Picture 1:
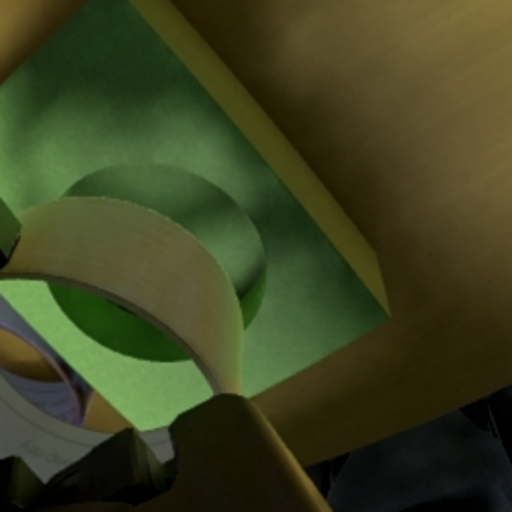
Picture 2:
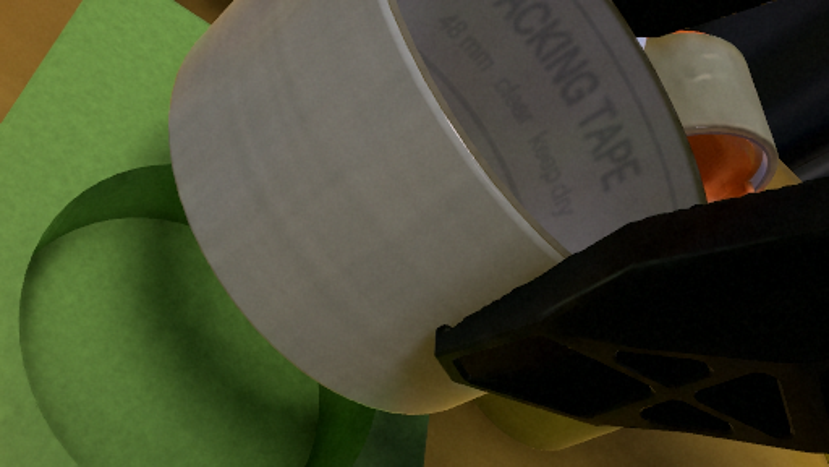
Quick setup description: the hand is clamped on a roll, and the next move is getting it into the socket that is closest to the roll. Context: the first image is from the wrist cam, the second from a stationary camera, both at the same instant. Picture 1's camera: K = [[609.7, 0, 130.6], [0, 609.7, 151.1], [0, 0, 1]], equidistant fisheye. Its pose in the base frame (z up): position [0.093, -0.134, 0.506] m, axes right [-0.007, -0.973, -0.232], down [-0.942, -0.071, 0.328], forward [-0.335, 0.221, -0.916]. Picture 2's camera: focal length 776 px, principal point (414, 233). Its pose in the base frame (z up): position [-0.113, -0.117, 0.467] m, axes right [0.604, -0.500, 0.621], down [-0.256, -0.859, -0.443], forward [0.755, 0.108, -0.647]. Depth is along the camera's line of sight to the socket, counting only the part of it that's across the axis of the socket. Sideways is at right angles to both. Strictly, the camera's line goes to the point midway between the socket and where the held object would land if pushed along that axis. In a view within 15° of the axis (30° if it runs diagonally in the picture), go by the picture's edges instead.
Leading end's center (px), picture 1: (99, 330)
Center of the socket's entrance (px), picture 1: (149, 271)
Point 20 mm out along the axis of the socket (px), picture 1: (137, 302)
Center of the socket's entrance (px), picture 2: (225, 330)
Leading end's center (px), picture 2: (367, 199)
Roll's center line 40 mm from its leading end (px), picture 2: (539, 81)
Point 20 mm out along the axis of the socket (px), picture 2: (272, 293)
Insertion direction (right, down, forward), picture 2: [-0.62, 0.44, 0.65]
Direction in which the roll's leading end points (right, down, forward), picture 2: [-0.69, 0.43, 0.58]
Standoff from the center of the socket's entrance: 48 mm
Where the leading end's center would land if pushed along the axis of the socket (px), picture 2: (243, 300)
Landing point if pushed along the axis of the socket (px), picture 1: (137, 250)
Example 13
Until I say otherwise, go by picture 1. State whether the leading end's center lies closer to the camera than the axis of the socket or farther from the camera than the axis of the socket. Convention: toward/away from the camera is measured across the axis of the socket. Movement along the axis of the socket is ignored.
Closer
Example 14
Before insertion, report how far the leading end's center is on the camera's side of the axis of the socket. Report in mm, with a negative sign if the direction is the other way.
6
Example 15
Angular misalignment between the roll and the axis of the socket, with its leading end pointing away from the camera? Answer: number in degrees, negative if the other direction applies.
5.5
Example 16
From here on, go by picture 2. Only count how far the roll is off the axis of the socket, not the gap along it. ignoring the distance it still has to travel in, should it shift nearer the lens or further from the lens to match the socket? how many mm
nearer the lens, 9 mm
